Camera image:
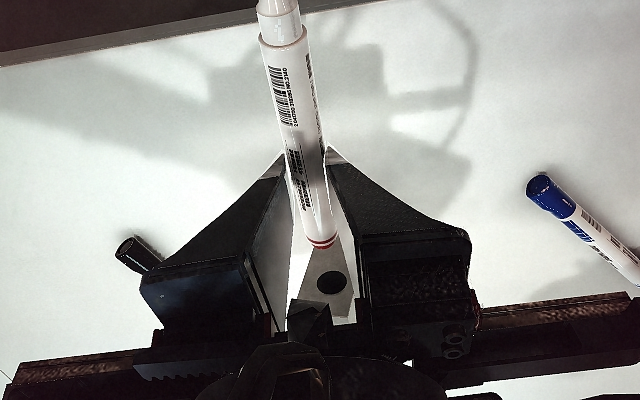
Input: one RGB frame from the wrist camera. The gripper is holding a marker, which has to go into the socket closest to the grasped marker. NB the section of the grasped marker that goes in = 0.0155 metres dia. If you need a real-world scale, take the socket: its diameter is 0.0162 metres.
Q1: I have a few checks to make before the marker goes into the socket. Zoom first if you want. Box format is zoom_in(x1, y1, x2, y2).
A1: zoom_in(200, 130, 440, 370)
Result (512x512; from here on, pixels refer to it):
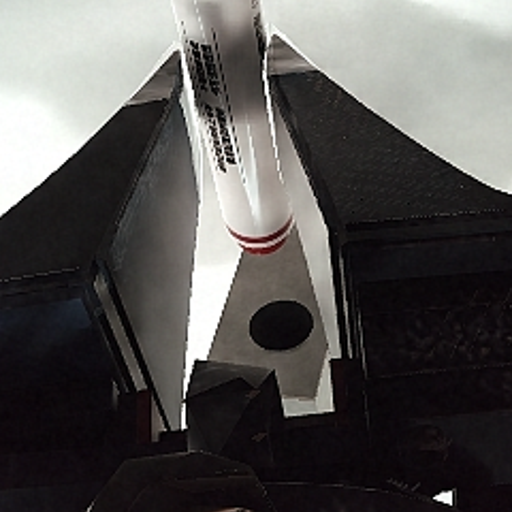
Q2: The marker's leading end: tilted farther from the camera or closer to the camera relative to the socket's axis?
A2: farther
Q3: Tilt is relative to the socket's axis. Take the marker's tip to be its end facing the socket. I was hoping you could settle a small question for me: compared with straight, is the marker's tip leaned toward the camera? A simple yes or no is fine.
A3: No
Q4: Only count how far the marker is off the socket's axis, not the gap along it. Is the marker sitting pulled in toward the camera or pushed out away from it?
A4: Pulled in toward the camera, 3 mm.
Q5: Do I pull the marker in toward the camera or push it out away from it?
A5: Push it out away from the camera, 3 mm.
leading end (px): x=262, y=233
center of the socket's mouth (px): x=280, y=324
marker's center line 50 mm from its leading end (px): x=233, y=89
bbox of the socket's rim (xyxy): [248, 300, 313, 350]
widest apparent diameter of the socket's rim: 65 px
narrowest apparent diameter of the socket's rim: 49 px
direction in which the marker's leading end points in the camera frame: [0.11, 0.61, 0.79]
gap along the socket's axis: 35 mm
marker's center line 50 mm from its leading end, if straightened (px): x=222, y=52
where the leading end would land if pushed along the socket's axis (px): x=283, y=332
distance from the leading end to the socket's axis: 3 mm
